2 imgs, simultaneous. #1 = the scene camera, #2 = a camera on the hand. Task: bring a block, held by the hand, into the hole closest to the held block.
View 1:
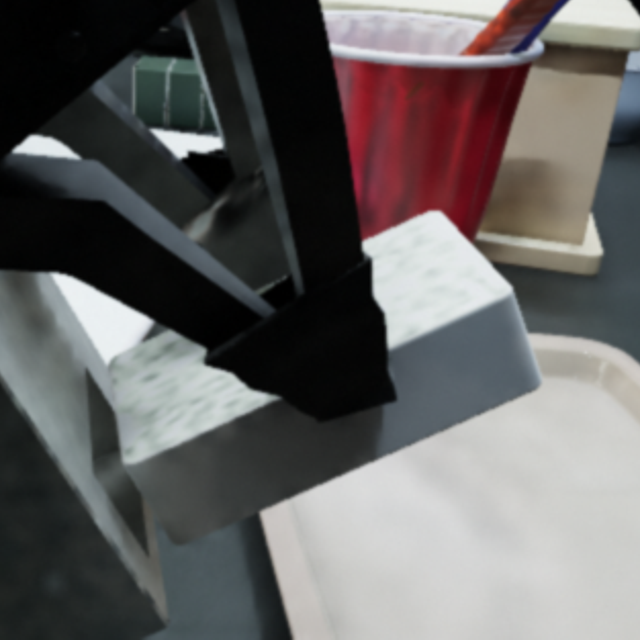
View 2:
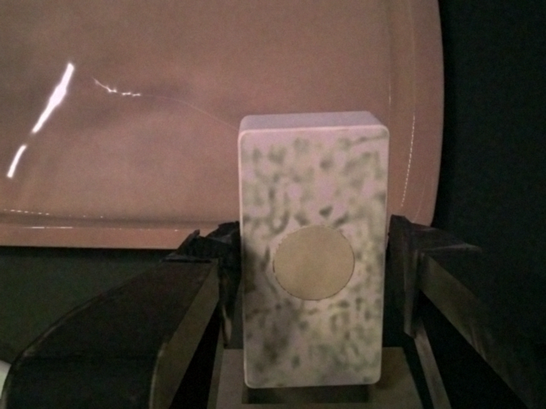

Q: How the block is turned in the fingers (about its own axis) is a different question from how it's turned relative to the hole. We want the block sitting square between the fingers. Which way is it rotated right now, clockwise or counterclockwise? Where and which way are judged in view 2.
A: Right now it's rotated counterclockwise, by 2°.

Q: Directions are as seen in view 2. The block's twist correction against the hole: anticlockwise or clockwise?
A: The twist correction is clockwise.
